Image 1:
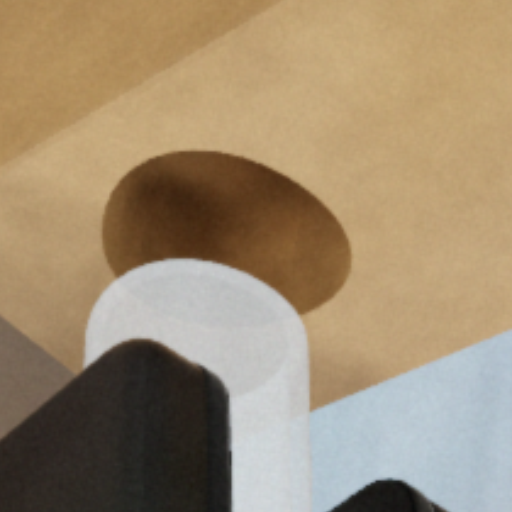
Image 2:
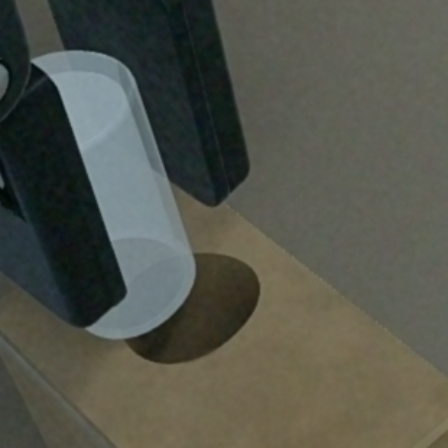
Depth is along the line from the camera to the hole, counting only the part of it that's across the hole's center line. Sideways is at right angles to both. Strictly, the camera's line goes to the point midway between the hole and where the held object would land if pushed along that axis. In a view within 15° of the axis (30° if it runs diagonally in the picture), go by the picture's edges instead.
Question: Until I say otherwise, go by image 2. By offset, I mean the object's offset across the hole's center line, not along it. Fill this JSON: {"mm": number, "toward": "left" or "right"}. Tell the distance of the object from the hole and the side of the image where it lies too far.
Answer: {"mm": 5.4, "toward": "left"}
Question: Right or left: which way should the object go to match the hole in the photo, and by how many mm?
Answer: Right, 5.4 mm
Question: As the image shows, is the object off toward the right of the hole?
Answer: No
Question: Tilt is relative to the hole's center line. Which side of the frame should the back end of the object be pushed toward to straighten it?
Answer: Left
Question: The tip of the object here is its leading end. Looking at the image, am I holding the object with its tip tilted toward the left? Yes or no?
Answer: Yes
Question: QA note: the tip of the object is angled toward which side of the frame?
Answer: Left
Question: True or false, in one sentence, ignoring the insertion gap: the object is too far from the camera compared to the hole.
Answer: True, it is too far from the camera.
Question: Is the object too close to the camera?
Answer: No.
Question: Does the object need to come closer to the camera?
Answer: Yes.
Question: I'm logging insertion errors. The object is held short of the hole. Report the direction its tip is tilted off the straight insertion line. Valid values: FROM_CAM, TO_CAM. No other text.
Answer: FROM_CAM
